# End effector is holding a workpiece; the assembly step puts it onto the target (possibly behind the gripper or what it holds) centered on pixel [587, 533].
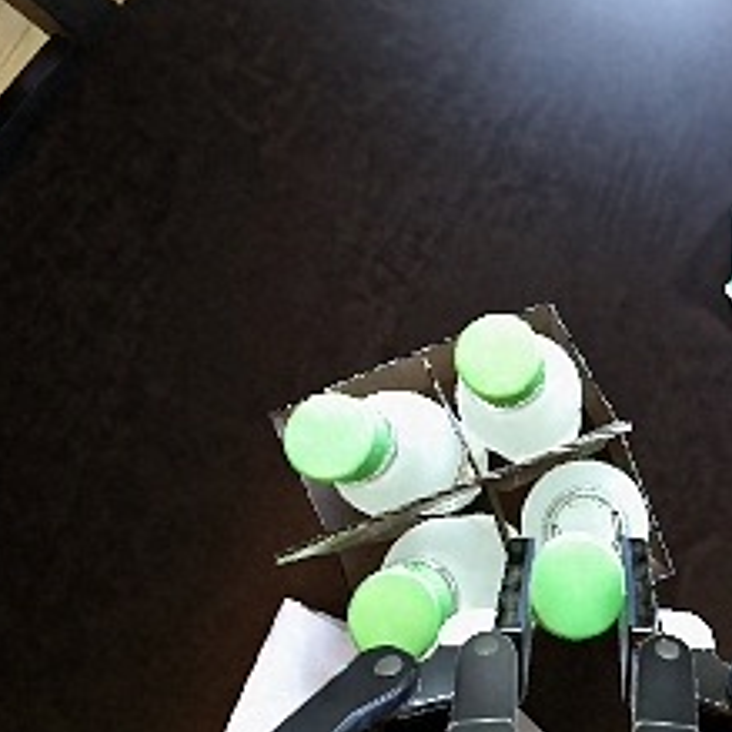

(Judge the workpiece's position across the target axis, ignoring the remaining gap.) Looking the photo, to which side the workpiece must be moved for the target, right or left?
Right
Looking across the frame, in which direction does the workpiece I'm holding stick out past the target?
To the left.
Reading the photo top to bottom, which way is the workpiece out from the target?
Toward the bottom
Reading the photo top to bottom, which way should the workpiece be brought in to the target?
Toward the top
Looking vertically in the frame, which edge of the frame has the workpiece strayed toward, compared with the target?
The bottom edge
